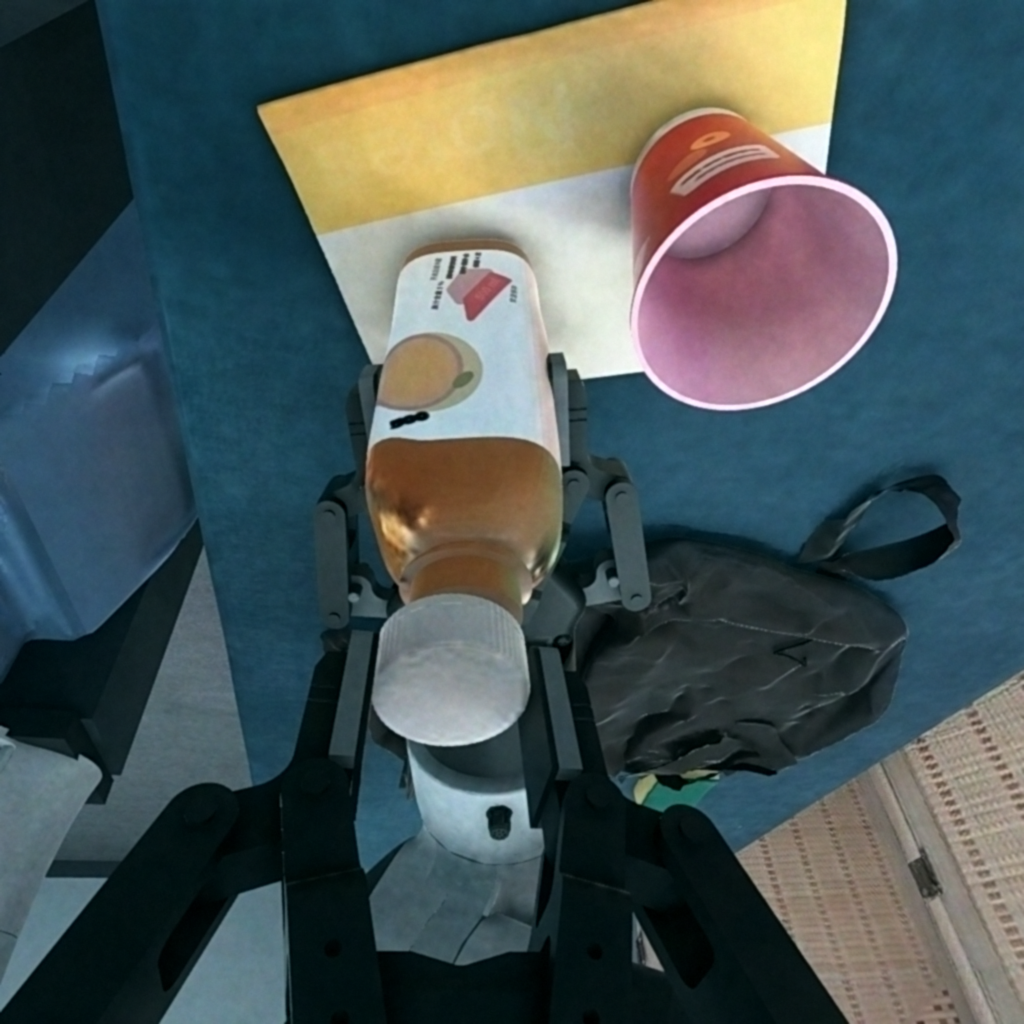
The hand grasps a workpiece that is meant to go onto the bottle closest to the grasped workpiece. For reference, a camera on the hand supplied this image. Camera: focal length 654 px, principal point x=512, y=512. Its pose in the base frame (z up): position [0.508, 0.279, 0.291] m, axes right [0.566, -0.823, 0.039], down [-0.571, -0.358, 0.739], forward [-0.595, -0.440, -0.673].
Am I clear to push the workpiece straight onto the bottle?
Not yet. Tilt the workpiece's back end 13° away from the viewer, pivoting on its leading end. Move the workpiece 3.5 mm to the right and 2.2 mm away from the viewer. Then push it straight on.
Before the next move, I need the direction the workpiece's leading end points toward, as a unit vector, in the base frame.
[-0.20, -0.10, -0.97]
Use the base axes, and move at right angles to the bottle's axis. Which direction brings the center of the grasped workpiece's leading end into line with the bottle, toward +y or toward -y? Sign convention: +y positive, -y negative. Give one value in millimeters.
-4.1
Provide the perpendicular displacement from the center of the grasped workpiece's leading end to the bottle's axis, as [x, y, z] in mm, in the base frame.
[-0.1, -4.1, 0.0]
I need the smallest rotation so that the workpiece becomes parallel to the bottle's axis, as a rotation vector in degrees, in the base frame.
[6, -12, 0]
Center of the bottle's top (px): x=465, y=620
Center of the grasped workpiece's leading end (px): x=451, y=647
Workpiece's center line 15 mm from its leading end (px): x=451, y=693
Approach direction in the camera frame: [-0.04, -0.74, 0.67]
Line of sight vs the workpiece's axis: 47°
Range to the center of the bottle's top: 18.4 cm
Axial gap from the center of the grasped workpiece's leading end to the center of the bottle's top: 10.1 mm
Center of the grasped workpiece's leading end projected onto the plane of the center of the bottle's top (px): x=452, y=615
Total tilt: 13°
